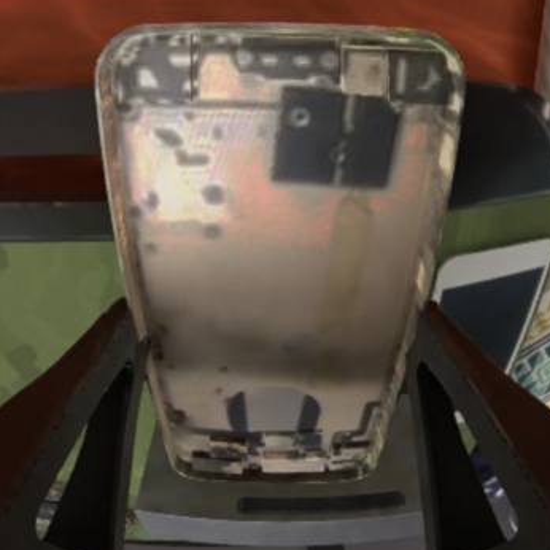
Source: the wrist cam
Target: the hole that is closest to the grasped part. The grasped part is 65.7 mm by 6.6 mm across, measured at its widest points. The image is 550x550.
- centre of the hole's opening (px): (322,504)

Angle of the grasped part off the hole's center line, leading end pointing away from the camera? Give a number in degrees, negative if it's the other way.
1
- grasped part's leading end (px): (273,476)
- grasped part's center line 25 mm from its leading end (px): (273,440)

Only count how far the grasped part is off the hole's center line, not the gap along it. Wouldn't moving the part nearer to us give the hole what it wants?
No

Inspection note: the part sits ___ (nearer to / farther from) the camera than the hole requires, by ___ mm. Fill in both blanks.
Nearer to, 5.7 mm

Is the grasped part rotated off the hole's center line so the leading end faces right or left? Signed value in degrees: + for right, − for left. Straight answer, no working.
-1
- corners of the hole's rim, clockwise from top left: (236,496), (403,490), (406,505), (235,512)
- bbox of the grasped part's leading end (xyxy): [191, 466, 356, 484]
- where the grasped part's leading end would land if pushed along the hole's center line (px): (273,513)
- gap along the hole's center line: 32.9 mm
